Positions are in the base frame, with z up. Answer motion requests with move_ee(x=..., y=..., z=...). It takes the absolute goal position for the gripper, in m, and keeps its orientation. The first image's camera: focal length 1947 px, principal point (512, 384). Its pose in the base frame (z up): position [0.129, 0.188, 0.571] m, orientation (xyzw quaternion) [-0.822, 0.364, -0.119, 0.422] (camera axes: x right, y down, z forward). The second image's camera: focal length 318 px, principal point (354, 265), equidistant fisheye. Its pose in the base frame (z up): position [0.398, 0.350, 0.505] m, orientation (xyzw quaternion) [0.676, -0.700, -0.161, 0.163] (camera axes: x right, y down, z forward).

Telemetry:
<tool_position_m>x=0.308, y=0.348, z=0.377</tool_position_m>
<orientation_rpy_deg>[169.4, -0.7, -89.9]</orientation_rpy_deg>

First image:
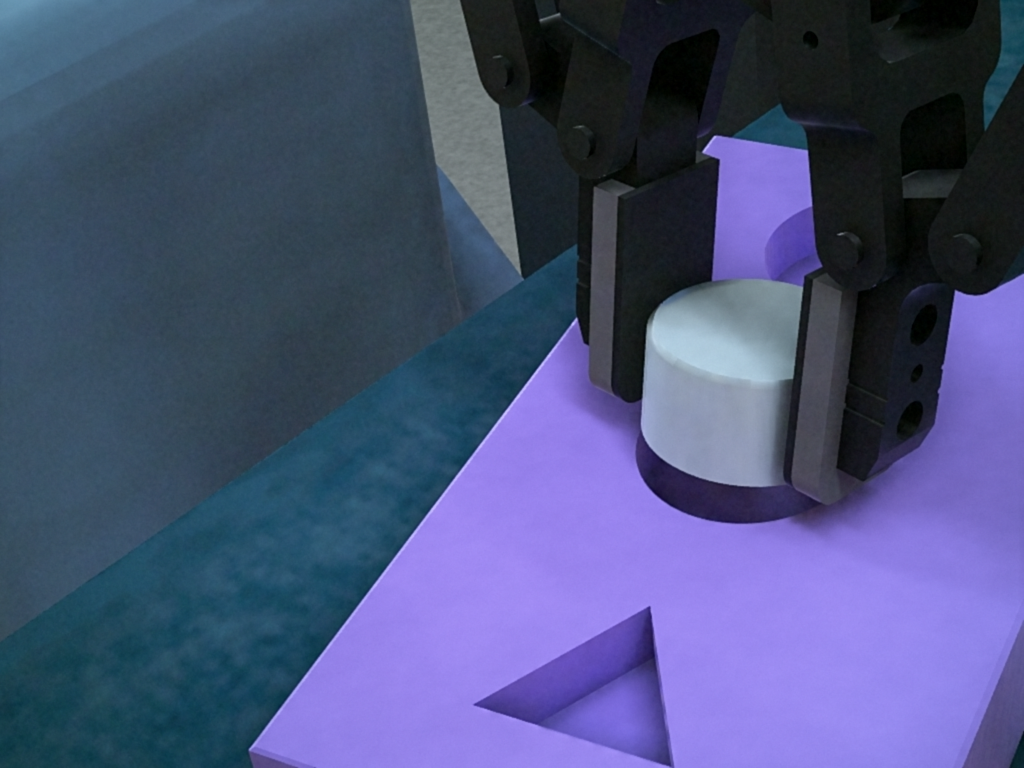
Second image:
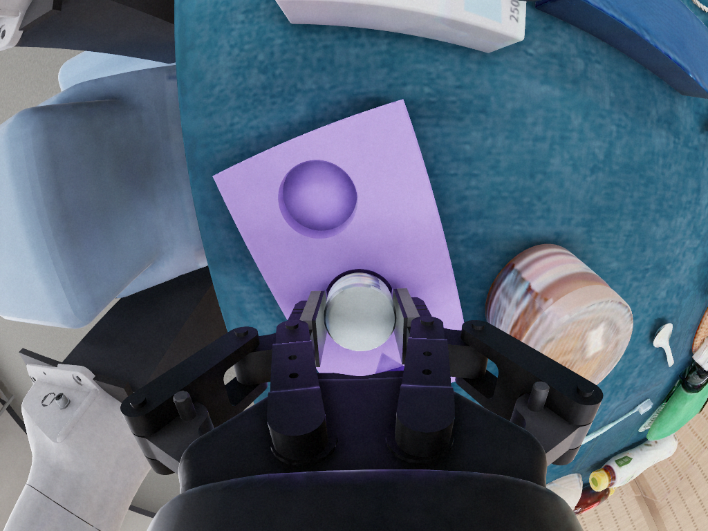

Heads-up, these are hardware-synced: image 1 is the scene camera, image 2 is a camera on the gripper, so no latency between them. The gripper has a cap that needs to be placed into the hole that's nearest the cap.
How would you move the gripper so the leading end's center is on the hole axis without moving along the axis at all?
move_ee(x=0.308, y=0.348, z=0.377)
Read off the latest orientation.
[169.4, -0.7, -89.9]
